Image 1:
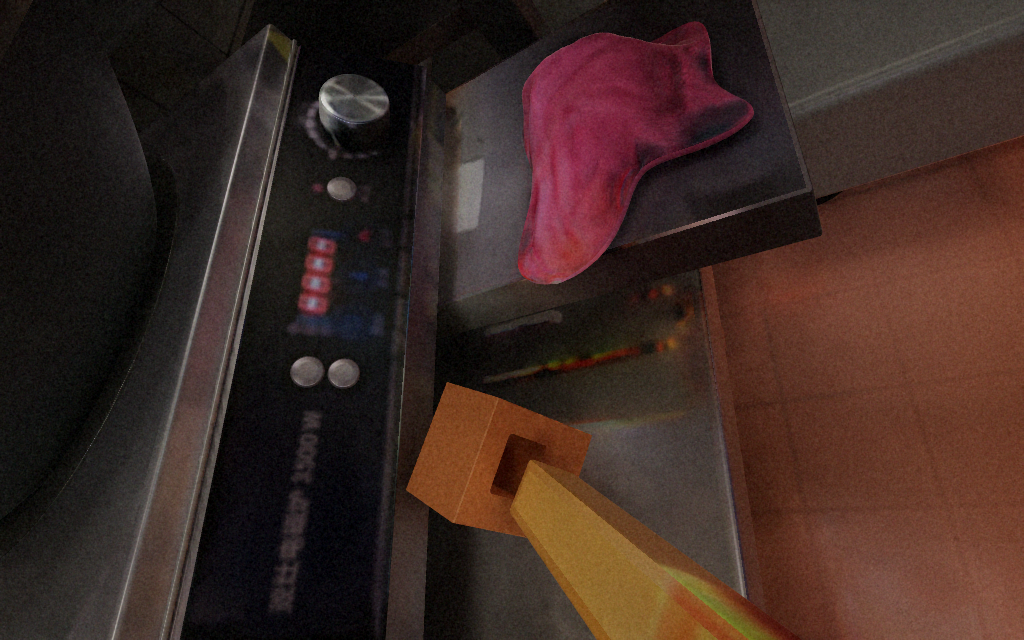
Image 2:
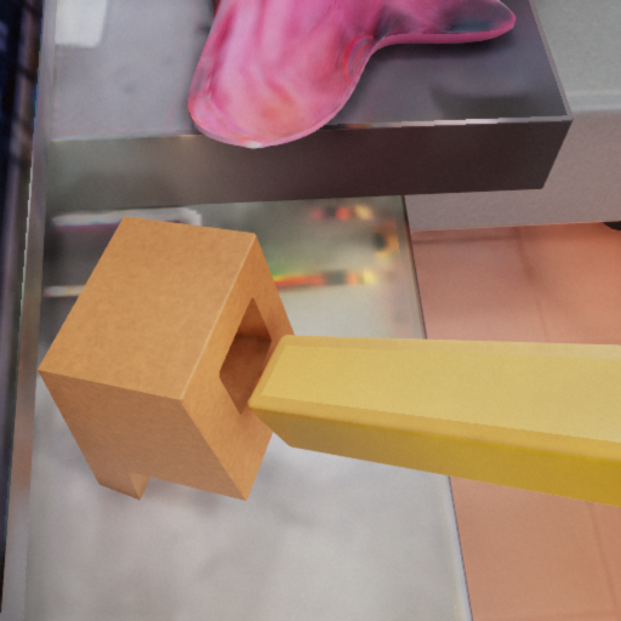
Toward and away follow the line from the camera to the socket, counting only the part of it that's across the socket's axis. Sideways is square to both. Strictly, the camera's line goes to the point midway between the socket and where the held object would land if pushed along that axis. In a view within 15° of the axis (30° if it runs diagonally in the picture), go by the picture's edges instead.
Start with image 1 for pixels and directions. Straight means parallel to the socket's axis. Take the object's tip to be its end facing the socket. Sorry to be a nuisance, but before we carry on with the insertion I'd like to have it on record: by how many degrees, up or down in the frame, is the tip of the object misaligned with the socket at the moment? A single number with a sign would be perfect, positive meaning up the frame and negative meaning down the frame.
+8.1°
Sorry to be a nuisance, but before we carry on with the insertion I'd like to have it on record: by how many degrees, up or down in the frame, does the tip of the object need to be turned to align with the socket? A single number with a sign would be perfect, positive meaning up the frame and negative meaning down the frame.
-8.1°
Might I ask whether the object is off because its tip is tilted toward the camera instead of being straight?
No
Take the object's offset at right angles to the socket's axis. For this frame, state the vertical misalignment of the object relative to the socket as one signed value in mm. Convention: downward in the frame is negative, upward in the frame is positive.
-5.2 mm
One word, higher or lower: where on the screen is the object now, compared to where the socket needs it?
lower
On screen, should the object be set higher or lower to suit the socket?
higher
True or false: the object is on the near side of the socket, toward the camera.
False
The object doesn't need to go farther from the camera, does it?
No, it doesn't.
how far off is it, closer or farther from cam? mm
farther, 6.2 mm
